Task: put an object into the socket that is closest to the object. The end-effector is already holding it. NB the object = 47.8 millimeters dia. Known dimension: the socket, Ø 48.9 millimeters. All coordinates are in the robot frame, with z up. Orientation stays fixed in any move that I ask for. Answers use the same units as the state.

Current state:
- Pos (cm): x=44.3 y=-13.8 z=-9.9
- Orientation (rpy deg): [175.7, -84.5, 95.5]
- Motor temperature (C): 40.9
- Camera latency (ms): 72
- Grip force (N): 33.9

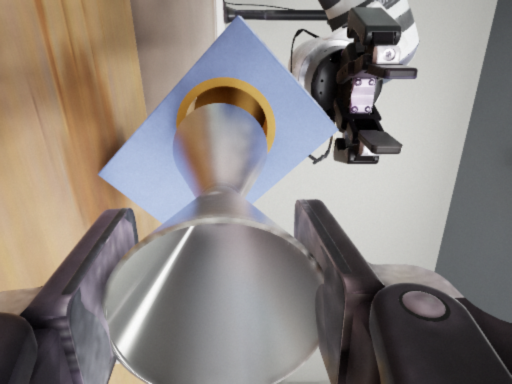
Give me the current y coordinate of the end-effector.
-13.8
